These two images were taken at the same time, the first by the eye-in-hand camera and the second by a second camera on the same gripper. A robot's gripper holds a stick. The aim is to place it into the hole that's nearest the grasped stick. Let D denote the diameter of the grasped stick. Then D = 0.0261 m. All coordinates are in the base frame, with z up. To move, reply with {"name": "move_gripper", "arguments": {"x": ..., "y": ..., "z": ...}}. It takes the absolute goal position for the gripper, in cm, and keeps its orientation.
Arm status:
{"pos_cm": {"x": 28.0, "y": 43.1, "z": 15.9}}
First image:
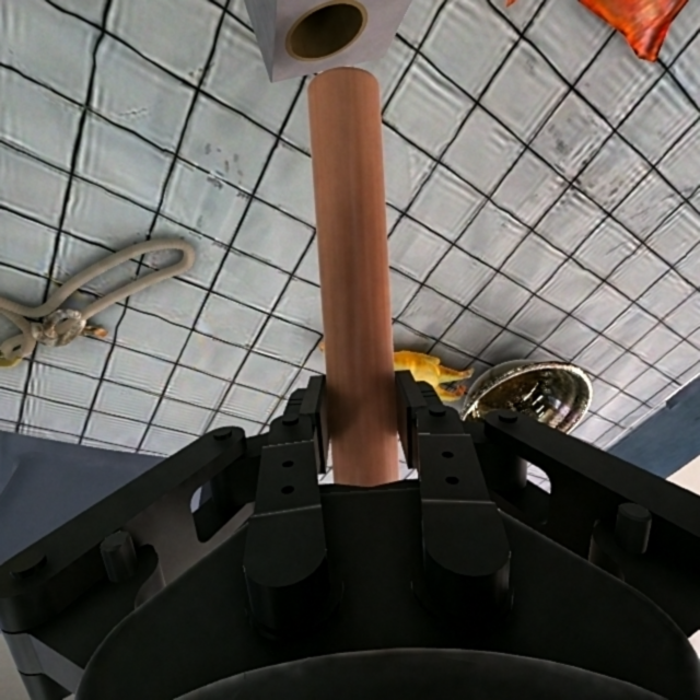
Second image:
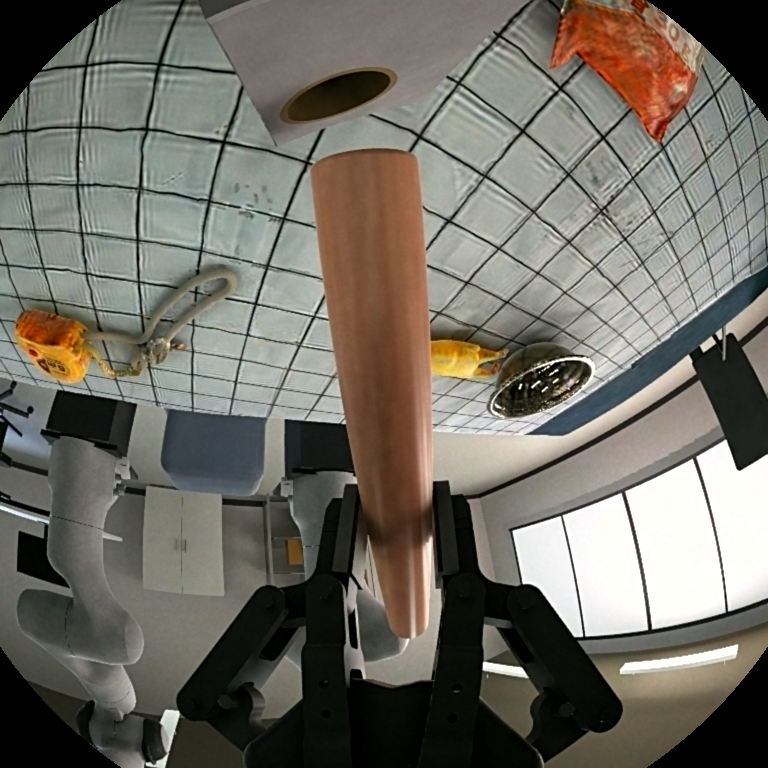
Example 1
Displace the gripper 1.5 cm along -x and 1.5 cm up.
{"name": "move_gripper", "arguments": {"x": 26.5, "y": 43.1, "z": 17.4}}
